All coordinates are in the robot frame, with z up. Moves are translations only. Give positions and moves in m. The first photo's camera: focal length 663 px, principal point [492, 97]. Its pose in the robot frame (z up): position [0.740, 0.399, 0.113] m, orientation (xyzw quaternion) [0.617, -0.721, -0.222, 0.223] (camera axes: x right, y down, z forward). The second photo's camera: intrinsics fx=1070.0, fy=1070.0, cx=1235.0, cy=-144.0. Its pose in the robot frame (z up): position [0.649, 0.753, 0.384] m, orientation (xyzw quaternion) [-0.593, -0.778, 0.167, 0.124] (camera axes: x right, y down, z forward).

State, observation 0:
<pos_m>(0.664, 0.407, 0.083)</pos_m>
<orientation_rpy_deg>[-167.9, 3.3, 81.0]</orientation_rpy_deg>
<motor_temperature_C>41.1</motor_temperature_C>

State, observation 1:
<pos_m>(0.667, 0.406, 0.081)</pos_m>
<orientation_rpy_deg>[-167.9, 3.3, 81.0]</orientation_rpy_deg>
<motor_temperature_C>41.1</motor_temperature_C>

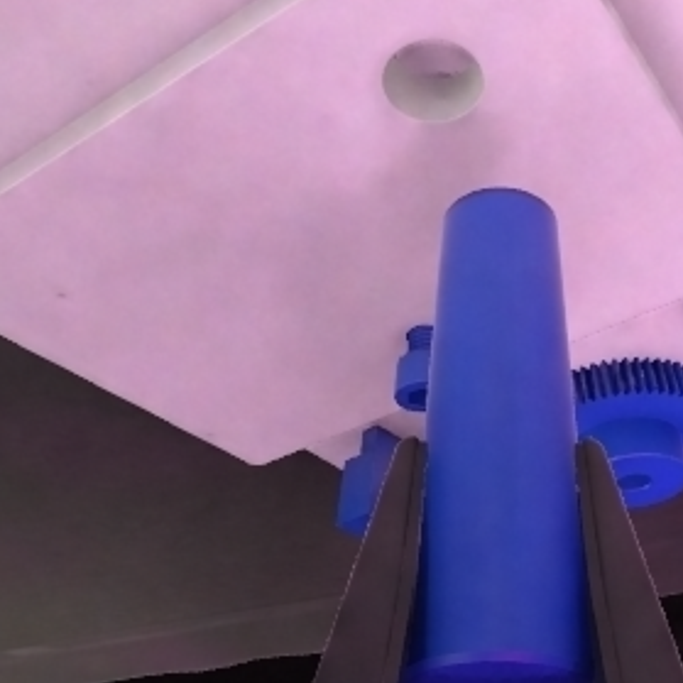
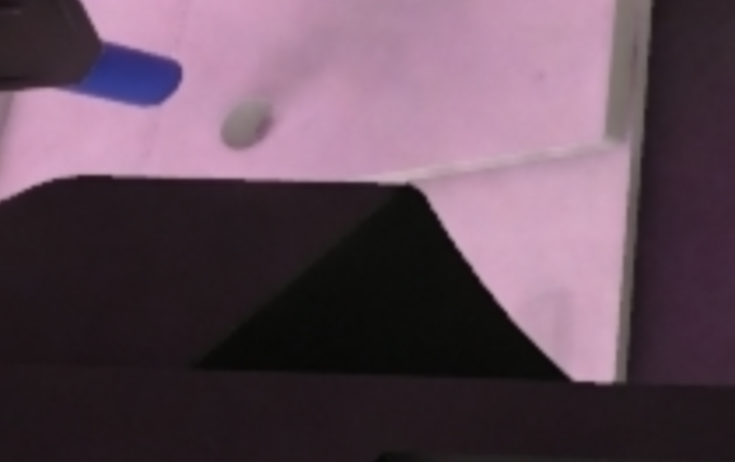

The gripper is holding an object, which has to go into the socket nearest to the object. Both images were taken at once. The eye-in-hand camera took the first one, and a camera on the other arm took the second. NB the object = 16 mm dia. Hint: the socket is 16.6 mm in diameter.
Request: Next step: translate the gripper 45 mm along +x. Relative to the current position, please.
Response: (0.045, 0.000, 0.000)
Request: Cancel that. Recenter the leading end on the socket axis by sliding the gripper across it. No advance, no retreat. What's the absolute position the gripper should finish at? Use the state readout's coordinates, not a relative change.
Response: (0.672, 0.415, 0.081)
